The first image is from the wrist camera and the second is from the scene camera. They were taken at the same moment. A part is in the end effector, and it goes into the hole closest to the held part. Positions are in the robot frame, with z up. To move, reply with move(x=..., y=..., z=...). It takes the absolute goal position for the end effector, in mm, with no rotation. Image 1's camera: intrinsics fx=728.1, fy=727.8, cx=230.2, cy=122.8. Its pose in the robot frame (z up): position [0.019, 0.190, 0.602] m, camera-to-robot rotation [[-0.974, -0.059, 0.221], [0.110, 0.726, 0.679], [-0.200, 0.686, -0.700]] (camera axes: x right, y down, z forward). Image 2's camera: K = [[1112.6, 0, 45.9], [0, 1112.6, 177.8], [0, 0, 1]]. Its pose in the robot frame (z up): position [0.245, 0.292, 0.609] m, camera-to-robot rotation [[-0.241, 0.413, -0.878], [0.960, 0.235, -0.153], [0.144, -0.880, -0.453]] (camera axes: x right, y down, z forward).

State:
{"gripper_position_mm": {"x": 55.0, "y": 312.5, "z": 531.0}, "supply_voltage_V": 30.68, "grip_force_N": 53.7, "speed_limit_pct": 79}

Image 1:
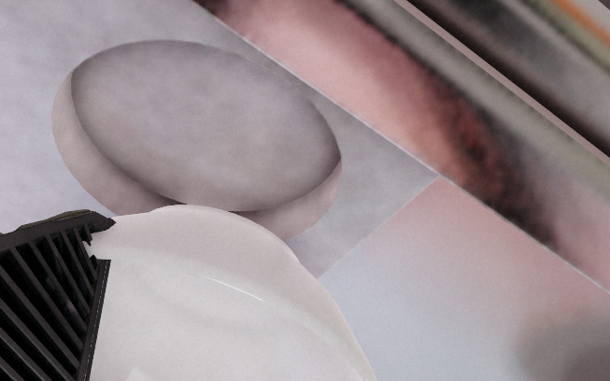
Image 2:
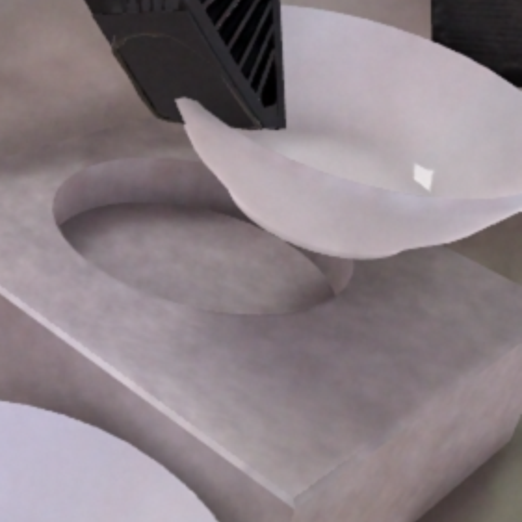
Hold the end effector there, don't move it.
move(x=55.0, y=312.5, z=531.0)
